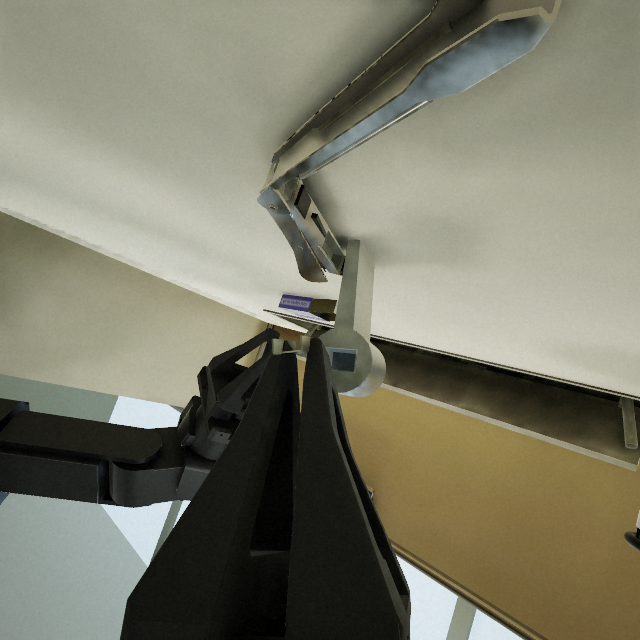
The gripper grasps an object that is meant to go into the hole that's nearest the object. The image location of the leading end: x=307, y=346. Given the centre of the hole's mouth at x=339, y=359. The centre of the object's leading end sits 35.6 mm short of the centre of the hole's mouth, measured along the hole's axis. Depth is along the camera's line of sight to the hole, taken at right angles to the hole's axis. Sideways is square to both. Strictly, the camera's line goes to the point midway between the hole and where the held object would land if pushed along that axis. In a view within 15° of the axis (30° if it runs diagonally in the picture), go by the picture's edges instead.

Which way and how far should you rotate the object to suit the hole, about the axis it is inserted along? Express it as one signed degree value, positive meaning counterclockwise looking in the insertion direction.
-11°
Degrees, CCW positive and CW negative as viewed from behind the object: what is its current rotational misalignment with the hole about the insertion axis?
11°
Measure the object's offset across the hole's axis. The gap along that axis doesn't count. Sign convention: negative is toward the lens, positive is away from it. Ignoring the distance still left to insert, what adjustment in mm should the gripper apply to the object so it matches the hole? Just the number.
-2
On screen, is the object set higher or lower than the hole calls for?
lower
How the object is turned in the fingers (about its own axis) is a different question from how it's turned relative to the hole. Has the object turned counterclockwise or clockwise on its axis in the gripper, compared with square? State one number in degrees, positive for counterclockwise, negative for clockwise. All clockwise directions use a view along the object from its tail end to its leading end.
1
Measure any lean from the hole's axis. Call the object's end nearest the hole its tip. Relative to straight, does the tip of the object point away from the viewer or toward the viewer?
away
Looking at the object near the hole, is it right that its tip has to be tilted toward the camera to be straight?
Yes
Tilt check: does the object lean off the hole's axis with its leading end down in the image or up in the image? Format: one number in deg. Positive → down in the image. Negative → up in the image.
-5
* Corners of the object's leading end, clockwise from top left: x=294, y=341, x=319, y=338, x=320, y=351, x=295, y=354
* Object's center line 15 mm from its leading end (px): x=296, y=345
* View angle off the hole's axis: 17°
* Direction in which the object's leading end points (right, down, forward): [0.20, 0.08, 0.98]
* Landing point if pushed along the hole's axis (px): x=335, y=359
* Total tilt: 11°
